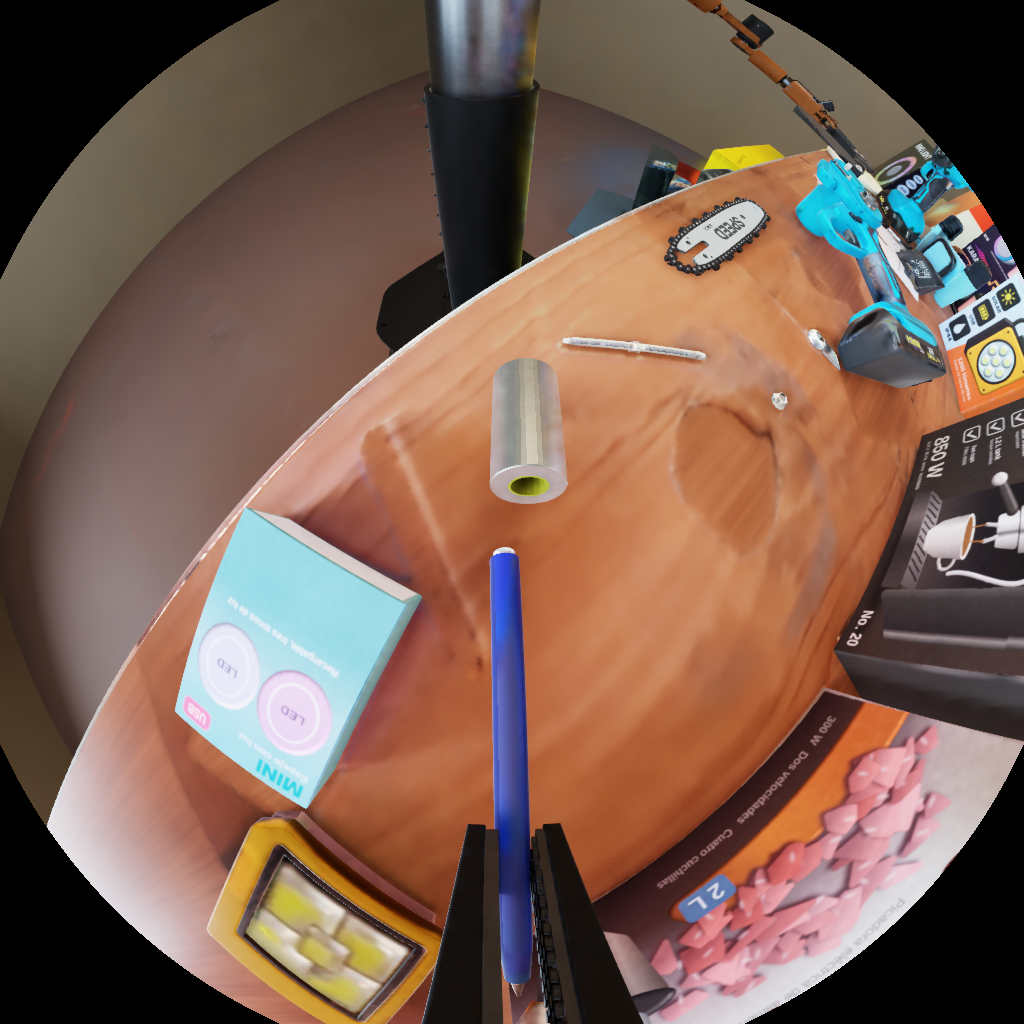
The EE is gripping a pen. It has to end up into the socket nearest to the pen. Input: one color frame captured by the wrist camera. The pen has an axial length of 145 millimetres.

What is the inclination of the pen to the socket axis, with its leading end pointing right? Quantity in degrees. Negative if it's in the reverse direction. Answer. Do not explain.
-2
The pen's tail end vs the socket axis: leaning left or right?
Right
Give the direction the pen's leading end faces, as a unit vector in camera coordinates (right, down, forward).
[-0.03, -0.84, 0.55]
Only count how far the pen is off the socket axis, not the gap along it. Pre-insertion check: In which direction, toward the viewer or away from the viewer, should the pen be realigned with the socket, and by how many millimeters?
Away from the viewer, 4.0 mm
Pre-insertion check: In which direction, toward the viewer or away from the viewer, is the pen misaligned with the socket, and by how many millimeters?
Toward the viewer, 4.0 mm
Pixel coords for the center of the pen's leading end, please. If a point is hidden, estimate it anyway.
x=504, y=552
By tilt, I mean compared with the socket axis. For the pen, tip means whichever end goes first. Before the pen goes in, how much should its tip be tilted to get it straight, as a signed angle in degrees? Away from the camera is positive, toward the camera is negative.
-7°
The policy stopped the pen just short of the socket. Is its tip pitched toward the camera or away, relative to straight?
Its tip is pitched away from the camera.
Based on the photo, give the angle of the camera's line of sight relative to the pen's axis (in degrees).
63
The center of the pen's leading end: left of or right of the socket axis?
Left
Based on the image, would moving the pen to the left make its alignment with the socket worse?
Yes
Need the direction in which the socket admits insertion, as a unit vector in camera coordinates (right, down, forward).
[0.00, -0.90, 0.43]
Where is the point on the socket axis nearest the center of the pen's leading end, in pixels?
x=530, y=556
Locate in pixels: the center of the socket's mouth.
x=528, y=486
